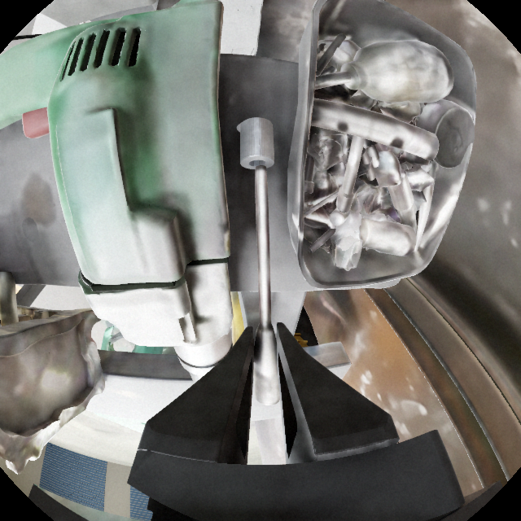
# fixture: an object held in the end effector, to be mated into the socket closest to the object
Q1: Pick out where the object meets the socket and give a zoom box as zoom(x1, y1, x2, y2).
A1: zoom(220, 140, 320, 240)
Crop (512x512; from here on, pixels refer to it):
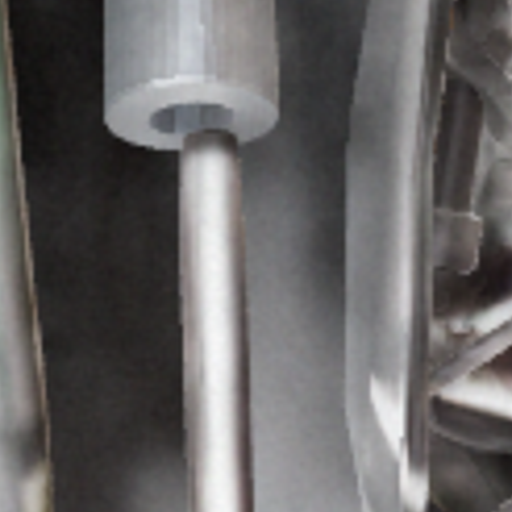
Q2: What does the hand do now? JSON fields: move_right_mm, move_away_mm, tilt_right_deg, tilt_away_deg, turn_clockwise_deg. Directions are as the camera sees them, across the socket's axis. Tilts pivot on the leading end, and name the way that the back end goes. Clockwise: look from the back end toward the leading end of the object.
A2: {"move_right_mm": -1.5, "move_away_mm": -1.8, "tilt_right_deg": 0, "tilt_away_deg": -8, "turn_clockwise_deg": 0}
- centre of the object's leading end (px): [209, 133]
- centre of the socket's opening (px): [191, 118]
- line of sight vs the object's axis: 75 deg
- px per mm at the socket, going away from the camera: 4.5
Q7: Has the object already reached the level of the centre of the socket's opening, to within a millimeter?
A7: yes
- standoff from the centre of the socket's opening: 0.6 mm
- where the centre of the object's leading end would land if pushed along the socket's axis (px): [209, 126]
